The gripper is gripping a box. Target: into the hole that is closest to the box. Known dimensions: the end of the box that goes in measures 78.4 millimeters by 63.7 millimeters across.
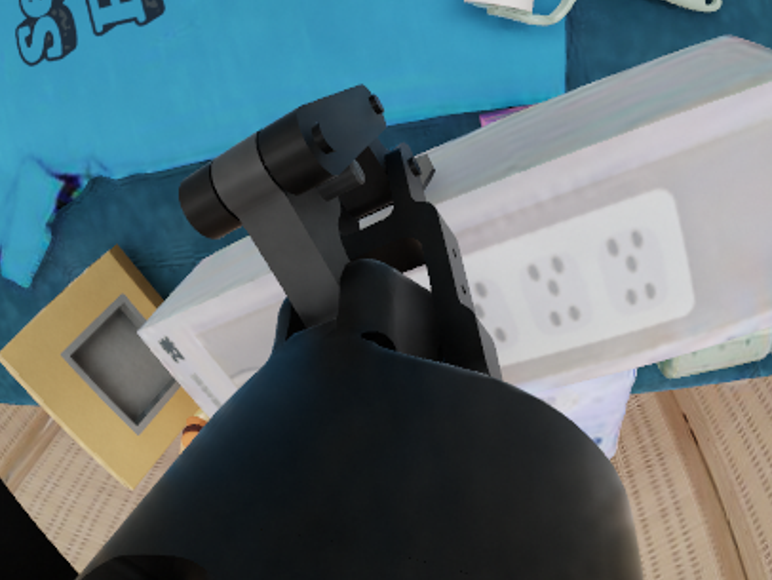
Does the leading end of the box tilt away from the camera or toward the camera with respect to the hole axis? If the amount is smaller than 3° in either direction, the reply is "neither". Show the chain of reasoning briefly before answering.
Leading end at (217, 351)
50 mm back along its center line: (291, 328)
If it were straight, that would be at (275, 342)
The difference has a component of 20.7 px away from the camera
At about 1.78 px/mm, that's 20.7 / 1.78 = 11.6 mm
Its back end leans asin(11.6 / 50) = 13° that way, so its leading end points toward the camera
=> toward

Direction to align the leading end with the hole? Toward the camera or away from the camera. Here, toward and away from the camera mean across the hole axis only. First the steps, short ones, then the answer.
Leading end at (217, 351), hole at (129, 364)
Gap along the axis ≈ 169.3 mm
Pushed straight in, it lands at (113, 368)
Its miss has a component of 16.1 px toward the camera
Scale that way ≈ 1.14 px/mm
Offset = 16.1 / 1.14 = 14.1 mm
=> away

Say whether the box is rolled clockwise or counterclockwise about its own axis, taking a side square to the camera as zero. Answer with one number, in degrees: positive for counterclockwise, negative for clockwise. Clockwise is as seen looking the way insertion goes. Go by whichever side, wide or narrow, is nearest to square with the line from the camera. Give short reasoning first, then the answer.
Across its leading end, its midline runs from (170, 292) to (260, 404)
Square to the camera, that would run from (194, 279) to (241, 423)
So it's rolled about 28° counterclockwise
=> +28

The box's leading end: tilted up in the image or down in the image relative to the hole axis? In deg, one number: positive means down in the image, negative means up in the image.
+6

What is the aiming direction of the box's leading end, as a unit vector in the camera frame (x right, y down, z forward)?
[-0.78, 0.27, 0.56]
